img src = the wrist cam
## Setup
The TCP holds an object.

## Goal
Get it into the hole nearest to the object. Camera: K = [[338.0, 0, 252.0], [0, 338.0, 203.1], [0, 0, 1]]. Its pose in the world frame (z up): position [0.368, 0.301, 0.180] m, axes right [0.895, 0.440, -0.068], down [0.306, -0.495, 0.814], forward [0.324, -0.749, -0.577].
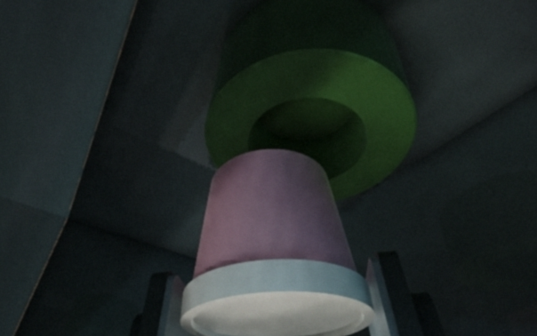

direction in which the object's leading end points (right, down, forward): [-0.02, -0.82, 0.57]
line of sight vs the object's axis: 53.1 degrees
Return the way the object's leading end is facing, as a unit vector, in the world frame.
[-0.08, -0.03, -1.00]
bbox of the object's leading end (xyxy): [210, 148, 327, 220]
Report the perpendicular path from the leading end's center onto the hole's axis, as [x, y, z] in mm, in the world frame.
[14.7, 4.0, 0.0]
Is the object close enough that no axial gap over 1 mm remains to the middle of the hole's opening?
no
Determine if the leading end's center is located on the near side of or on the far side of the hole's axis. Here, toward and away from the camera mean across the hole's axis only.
near side
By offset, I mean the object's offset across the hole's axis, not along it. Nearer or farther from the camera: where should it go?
farther
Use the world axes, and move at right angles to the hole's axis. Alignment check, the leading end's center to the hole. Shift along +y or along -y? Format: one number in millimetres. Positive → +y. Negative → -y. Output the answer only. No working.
4
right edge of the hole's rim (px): (366, 145)
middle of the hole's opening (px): (306, 146)
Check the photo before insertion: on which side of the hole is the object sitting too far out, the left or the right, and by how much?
The left, 15 mm
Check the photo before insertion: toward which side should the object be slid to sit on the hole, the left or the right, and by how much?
The right, 15 mm
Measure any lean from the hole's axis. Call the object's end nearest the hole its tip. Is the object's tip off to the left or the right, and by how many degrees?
The left, 4.8°
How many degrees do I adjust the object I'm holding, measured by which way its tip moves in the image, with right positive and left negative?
4.8°
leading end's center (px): (269, 189)
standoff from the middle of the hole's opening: 27 mm
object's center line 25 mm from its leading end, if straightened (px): (266, 248)
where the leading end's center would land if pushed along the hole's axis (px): (271, 139)
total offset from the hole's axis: 15 mm
